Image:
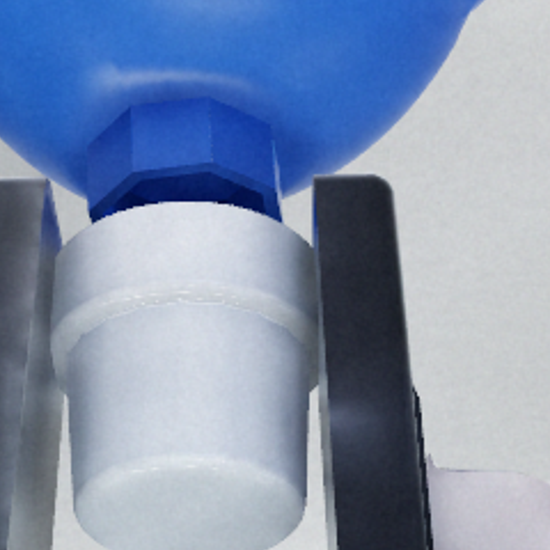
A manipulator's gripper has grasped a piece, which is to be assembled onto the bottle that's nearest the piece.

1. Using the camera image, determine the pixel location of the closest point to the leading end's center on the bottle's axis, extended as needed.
(190, 330)
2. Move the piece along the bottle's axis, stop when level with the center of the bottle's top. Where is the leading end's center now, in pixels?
(182, 172)
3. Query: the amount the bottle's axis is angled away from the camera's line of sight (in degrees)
55
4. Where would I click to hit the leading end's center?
(186, 280)
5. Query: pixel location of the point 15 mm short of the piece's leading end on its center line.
(189, 426)
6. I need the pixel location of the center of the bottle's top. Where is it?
(186, 223)
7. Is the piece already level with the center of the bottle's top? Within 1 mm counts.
No
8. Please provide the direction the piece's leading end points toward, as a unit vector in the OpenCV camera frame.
[-0.01, -0.79, 0.62]
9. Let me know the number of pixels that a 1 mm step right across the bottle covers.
10.1
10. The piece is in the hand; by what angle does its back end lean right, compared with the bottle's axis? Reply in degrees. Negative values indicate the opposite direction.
-1
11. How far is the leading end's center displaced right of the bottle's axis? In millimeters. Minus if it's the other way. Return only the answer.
-0.2
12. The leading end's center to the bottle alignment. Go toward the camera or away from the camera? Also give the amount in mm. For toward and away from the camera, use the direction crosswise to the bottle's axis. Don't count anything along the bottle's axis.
8.4 mm away
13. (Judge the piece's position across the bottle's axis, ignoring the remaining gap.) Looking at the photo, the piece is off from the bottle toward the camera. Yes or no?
Yes
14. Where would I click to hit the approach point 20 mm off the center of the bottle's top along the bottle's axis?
(193, 401)
